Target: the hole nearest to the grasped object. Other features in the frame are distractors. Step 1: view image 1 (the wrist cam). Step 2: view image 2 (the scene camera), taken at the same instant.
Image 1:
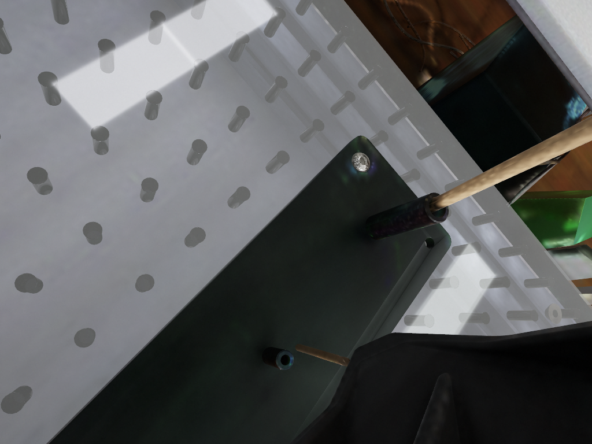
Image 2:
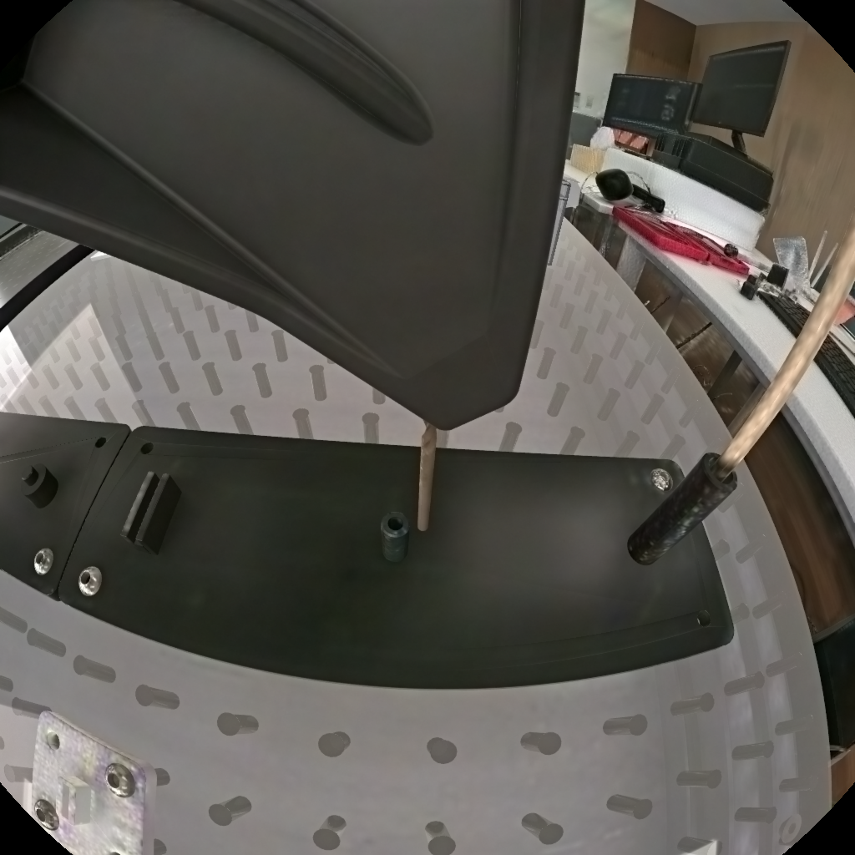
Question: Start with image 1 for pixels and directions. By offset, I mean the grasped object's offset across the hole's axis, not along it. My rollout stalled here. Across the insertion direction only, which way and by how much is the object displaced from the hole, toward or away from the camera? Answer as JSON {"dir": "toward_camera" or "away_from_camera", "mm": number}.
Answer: {"dir": "away_from_camera", "mm": 3.5}

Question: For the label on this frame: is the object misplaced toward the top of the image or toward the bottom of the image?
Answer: Top

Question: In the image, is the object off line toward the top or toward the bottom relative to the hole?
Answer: Toward the top

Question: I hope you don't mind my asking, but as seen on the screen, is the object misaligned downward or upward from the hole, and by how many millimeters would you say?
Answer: Upward, 4.9 mm

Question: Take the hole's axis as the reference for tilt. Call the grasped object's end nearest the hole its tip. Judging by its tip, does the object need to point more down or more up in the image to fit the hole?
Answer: down

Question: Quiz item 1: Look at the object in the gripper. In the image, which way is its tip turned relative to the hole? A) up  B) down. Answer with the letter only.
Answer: A

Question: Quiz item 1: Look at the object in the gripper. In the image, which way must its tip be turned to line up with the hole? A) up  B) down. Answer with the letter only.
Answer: B
